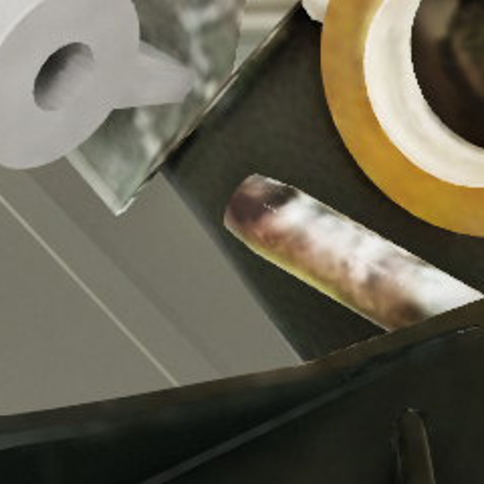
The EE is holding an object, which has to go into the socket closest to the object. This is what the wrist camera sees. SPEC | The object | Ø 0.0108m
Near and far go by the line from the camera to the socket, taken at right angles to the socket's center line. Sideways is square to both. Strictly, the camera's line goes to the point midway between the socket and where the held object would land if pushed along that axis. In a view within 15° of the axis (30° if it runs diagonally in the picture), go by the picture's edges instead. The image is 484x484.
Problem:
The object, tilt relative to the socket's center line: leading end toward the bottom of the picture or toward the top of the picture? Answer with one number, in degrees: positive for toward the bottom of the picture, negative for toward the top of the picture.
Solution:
1.1

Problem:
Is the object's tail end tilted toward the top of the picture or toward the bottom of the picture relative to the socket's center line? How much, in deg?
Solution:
up, 1.1°

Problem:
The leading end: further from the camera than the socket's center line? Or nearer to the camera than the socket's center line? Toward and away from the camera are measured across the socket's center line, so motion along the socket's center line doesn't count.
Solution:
further

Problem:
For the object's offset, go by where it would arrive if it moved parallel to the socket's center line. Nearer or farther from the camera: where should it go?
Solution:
nearer
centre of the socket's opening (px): (64, 76)
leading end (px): (243, 201)
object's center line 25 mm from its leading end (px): (386, 284)
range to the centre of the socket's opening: 16.1 cm
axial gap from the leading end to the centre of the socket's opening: 34.9 mm
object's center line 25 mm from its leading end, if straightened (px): (384, 287)
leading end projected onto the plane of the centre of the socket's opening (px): (70, 95)
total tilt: 1.1°
